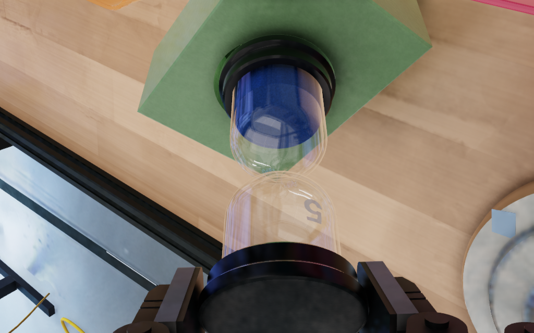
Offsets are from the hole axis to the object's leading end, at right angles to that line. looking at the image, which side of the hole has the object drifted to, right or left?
right

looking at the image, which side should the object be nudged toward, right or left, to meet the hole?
left

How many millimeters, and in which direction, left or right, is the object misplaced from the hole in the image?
2.3 mm, right

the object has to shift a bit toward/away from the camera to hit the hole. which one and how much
away, 6.6 mm
